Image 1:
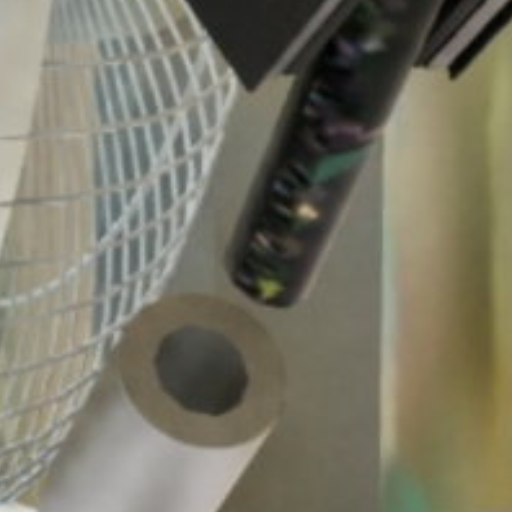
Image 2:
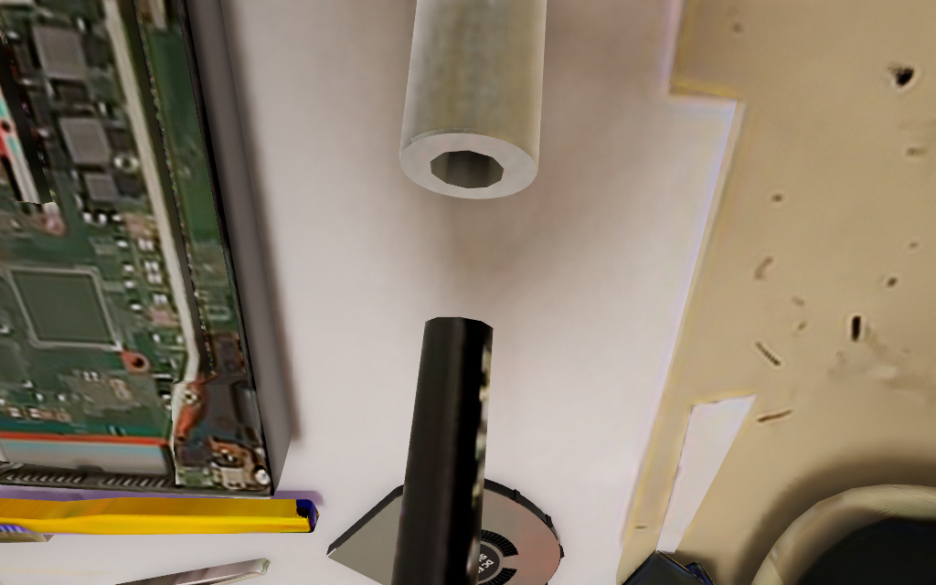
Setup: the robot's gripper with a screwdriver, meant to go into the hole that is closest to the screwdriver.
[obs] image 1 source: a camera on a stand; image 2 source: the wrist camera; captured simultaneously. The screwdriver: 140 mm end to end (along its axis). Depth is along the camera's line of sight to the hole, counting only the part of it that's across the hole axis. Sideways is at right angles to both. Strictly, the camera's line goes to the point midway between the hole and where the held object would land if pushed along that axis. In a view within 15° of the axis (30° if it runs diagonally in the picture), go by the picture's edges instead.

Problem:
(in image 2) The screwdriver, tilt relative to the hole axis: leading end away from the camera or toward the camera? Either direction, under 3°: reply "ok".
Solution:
Away
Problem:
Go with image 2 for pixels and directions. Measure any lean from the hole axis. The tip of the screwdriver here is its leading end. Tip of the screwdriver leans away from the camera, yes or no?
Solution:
Yes
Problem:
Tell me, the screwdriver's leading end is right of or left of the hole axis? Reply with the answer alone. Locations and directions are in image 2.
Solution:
Right
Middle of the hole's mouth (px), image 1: (202, 370)
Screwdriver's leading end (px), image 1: (266, 270)
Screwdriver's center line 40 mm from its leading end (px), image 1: (369, 36)
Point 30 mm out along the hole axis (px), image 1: (281, 240)
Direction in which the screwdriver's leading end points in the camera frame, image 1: [-0.19, 0.52, 0.83]
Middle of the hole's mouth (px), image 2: (468, 171)
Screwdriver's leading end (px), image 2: (460, 325)
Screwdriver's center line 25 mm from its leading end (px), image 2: (441, 529)
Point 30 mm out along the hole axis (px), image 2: (450, 377)
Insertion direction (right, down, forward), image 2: [0.08, -0.98, 0.18]
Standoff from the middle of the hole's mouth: 2.29 cm
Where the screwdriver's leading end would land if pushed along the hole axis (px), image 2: (472, 171)
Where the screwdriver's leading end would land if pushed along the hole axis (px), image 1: (208, 367)
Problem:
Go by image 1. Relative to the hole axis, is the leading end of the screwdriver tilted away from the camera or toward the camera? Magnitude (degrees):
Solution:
Toward, 4°
